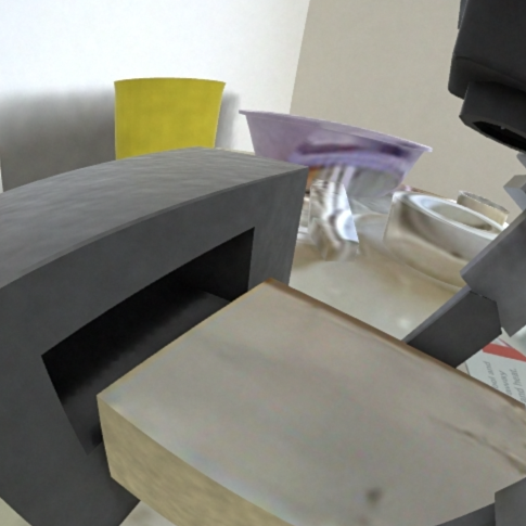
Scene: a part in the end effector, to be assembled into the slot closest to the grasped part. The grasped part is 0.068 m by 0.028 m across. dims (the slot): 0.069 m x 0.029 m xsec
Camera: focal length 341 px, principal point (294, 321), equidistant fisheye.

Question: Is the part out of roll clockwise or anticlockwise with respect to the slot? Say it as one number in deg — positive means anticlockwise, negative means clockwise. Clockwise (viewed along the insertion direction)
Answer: -7
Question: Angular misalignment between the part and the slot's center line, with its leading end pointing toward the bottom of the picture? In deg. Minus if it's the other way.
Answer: -4
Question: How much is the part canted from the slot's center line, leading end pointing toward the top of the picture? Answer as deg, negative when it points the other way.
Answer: 4
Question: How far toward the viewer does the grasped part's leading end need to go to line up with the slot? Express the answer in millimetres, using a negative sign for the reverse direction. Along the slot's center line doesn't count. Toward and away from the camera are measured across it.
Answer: 10.5
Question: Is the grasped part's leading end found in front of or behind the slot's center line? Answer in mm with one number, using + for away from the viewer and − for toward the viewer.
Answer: 10.5
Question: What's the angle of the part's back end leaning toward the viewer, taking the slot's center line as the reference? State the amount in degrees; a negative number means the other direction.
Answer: -4
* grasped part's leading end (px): (199, 362)
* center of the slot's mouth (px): (177, 323)
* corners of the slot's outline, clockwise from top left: (40, 355), (254, 226), (246, 308), (87, 455)
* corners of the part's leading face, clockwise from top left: (96, 395), (270, 277), (250, 346), (111, 476)
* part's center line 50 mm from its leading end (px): (375, 456)
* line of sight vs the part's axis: 68°
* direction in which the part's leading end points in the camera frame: [-0.88, -0.44, 0.19]
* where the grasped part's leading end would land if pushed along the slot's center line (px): (185, 355)
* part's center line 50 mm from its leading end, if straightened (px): (384, 444)
